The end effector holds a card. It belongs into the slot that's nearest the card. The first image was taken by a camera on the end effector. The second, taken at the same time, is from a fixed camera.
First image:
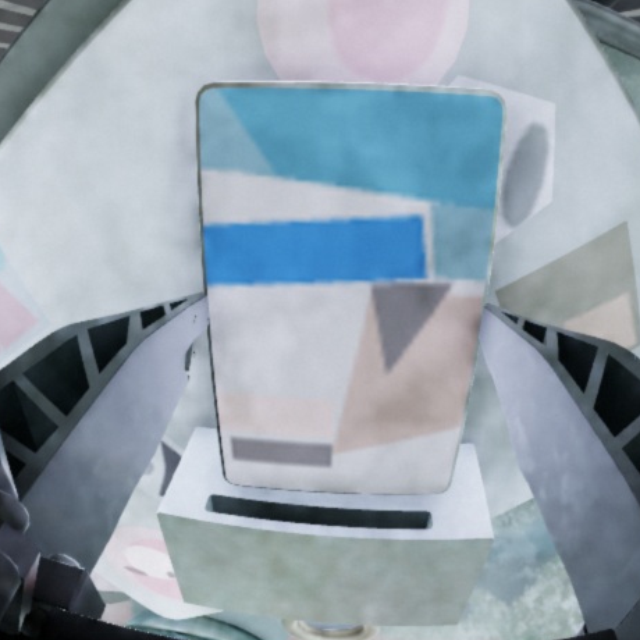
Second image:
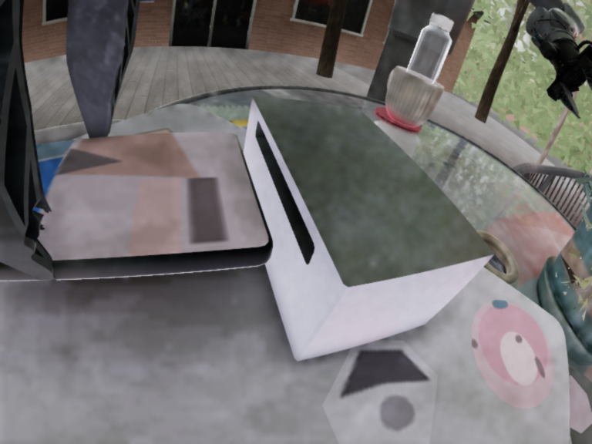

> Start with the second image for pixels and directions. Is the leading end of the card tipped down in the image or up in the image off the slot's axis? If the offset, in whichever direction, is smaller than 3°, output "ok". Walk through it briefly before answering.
Leading end at (250, 182)
50 mm back along its center line: (96, 189)
If it were straight, that would be at (95, 187)
The difference has a component of 2.4 px down in the image
At about 3.26 px/mm, that's 2.4 / 3.26 = 0.7 mm
Its back end leans asin(0.7 / 50) = 1° that way, so its leading end points up in the image
=> ok
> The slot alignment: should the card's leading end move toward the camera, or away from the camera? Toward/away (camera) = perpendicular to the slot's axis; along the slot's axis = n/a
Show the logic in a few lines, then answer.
The second image: leading end at (250, 182), slot at (276, 174)
The first image: leading end at (336, 487), slot at (318, 515)
Let g be the gap along the axis, d the offset away from the second image's camera, and s the offset downward in the second image
s ≈ 2.3 mm
In the second image it looks 8.3 mm out along the axis: 0.95 g + 0.31 d = 8.3
In the first image it looks 5.0 mm across the axis (right is positive): 0.85 d - 0.52 s = 5.0
Solving: g = 6.4 mm, d = 7.3 mm
=> Toward
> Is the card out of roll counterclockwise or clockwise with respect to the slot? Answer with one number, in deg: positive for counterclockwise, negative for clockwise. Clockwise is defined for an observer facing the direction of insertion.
2
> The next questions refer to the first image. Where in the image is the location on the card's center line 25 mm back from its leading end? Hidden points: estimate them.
(339, 421)
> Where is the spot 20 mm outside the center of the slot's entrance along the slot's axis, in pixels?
(319, 468)
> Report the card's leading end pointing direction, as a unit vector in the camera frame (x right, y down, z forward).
[-0.02, 0.96, 0.27]
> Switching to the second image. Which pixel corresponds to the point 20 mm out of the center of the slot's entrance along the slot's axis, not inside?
(209, 174)
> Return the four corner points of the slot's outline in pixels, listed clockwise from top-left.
(257, 119), (315, 247), (307, 267), (255, 135)
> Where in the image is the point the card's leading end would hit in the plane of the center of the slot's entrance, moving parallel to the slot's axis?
(269, 182)
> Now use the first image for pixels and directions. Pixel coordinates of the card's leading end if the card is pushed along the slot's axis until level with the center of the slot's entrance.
(335, 501)
